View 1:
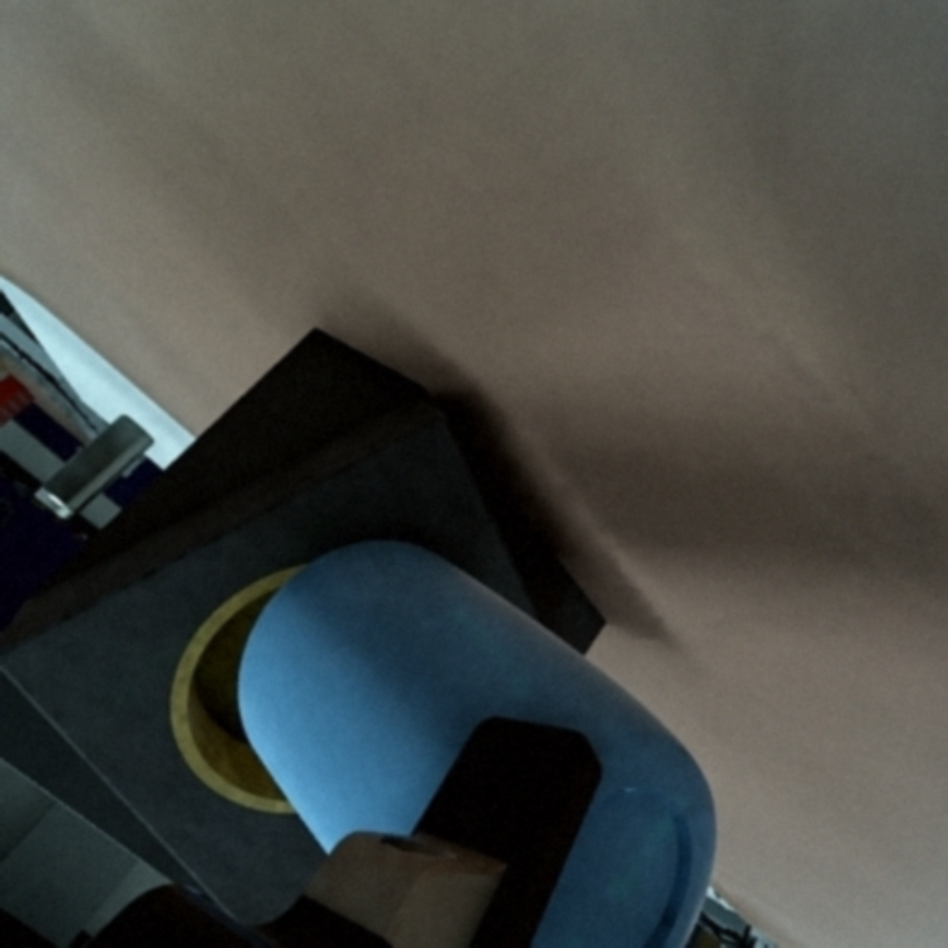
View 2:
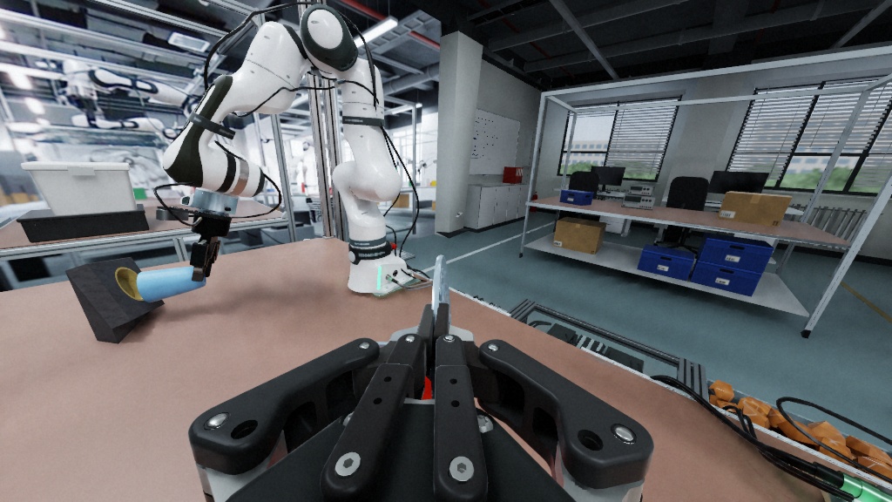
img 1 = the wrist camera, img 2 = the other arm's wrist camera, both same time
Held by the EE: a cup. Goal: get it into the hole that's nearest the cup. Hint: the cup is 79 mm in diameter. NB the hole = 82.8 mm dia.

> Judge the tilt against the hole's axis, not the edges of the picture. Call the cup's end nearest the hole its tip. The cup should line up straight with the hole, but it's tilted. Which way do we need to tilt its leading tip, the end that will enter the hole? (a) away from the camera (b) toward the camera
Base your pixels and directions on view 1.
b

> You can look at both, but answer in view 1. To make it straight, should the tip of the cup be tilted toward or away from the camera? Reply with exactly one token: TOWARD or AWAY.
TOWARD

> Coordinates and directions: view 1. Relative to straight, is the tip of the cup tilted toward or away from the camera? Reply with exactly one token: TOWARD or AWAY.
AWAY

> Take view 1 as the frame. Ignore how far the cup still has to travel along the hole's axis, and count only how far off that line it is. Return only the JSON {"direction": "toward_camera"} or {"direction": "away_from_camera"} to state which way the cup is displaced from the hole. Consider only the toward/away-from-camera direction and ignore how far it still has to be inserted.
{"direction": "toward_camera"}

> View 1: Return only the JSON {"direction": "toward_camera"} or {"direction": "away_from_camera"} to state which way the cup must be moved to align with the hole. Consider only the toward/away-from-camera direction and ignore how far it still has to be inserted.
{"direction": "away_from_camera"}

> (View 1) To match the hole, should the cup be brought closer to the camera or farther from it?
Farther

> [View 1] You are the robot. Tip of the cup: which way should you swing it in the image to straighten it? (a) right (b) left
a

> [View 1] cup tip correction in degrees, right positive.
12

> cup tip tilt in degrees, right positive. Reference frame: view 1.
-12

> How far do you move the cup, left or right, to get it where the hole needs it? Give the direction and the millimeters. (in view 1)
15.8 mm left

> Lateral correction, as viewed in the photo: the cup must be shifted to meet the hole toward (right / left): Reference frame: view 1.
Left
